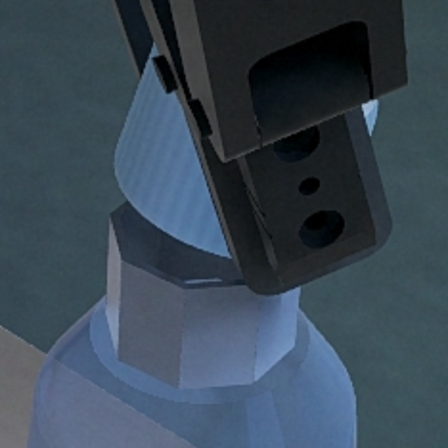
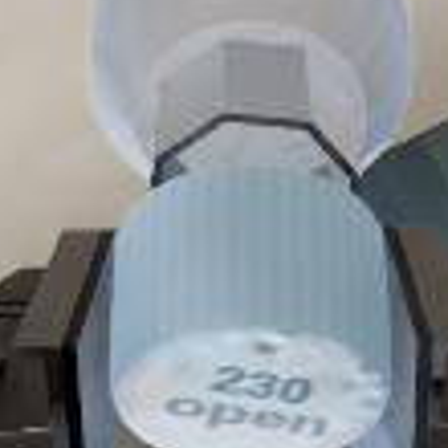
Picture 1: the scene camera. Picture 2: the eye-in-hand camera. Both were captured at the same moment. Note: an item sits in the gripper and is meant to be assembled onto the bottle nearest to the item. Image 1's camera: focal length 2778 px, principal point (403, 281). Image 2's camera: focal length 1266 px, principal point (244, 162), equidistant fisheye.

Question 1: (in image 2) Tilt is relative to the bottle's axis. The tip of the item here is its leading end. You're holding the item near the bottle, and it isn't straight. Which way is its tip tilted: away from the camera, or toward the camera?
toward
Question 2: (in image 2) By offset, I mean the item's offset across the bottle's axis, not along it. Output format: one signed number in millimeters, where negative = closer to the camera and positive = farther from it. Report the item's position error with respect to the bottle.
2
